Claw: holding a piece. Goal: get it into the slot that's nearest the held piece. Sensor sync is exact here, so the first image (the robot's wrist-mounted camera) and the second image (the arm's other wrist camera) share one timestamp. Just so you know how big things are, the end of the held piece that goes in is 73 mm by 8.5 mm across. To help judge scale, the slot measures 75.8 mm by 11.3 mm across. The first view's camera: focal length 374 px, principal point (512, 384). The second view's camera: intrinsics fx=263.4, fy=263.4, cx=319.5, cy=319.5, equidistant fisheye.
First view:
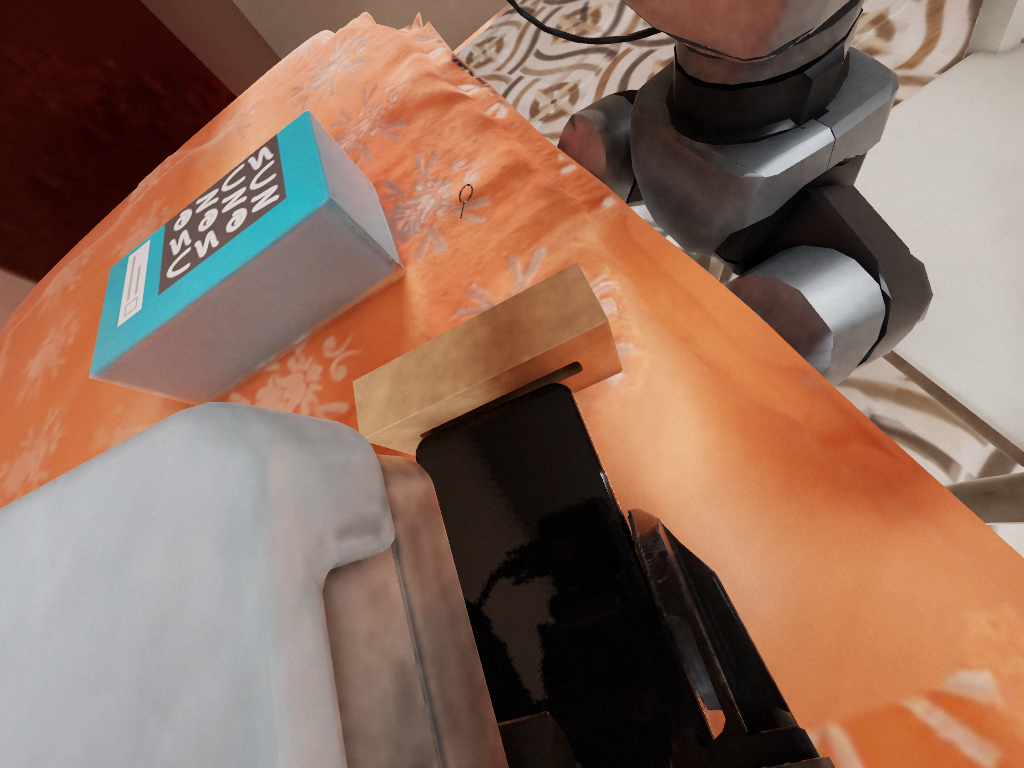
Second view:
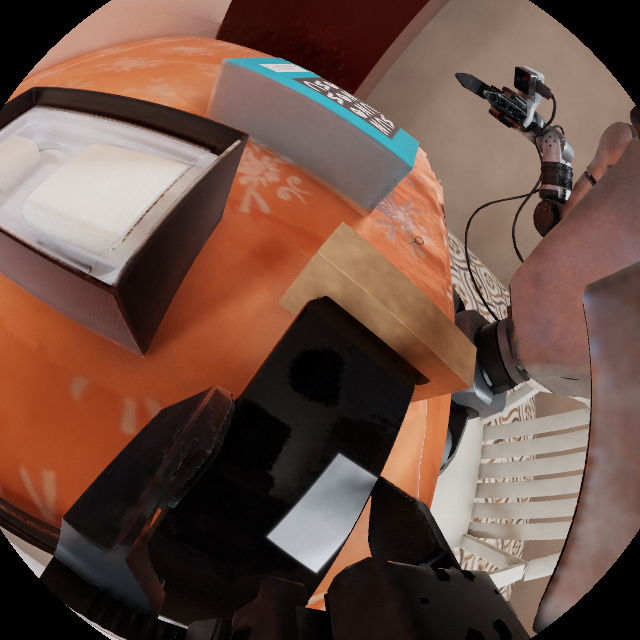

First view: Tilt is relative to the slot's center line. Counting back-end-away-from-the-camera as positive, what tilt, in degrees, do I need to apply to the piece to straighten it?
-3 degrees
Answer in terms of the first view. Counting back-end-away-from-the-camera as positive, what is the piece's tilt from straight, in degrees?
3 degrees
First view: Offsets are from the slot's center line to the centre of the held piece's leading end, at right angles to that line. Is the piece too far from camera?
Yes
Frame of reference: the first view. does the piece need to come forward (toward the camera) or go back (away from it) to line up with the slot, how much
forward, 2.0 mm
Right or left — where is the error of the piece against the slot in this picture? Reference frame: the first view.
Left
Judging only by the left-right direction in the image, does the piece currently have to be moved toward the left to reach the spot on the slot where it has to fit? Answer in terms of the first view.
No
